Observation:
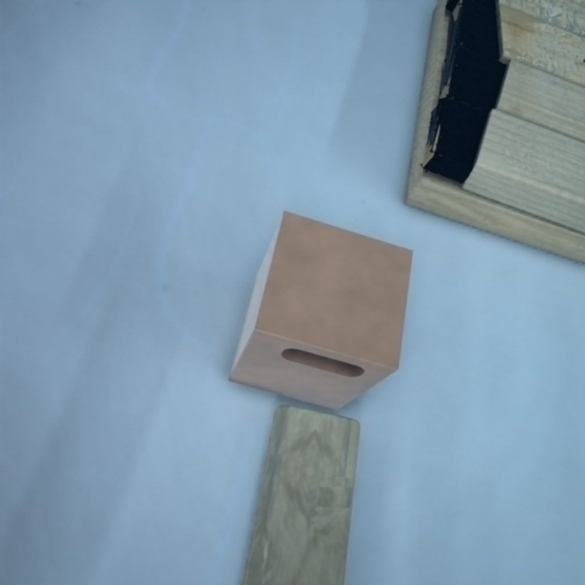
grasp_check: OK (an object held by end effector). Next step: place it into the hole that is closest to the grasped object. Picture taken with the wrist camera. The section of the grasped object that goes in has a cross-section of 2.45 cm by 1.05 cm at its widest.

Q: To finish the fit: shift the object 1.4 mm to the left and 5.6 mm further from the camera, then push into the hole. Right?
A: Not yet. Tilt the object's rear end 4 degrees further from the camera, pivoting on its leading end. Roll it 6 degrees clockwise, as seen from its rear end. Then make that move, and push it straight in.
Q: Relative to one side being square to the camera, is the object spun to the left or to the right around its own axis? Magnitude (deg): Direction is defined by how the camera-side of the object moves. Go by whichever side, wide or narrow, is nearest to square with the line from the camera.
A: 8 degrees right
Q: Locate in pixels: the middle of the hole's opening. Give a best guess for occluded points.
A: (322, 363)
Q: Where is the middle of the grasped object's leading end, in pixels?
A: (317, 415)
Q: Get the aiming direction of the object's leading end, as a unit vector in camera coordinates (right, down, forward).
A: [0.17, -0.85, 0.50]
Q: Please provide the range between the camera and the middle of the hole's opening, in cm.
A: 17.3 cm
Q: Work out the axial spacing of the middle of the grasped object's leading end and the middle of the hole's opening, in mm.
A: 17.6
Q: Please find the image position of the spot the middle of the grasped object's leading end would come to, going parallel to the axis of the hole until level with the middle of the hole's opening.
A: (328, 357)
